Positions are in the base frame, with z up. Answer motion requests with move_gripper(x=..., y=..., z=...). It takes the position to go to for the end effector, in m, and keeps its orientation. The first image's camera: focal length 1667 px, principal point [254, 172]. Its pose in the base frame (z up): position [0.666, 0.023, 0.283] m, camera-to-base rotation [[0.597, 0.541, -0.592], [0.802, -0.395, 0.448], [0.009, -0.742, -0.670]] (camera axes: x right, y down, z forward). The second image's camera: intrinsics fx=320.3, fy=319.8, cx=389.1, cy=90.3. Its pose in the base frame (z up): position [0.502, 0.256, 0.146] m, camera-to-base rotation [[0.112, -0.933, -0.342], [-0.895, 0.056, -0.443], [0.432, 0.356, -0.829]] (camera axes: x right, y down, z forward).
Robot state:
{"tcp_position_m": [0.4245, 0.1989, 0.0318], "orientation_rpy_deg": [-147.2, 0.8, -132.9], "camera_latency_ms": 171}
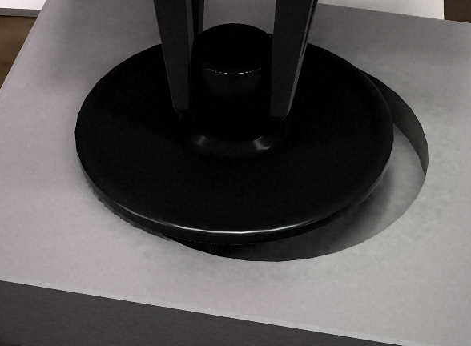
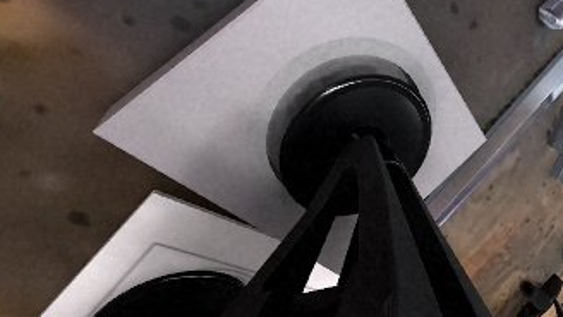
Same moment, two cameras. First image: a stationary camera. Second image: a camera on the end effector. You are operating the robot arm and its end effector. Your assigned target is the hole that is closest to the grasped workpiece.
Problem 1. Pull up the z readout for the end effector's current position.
0.0318 m
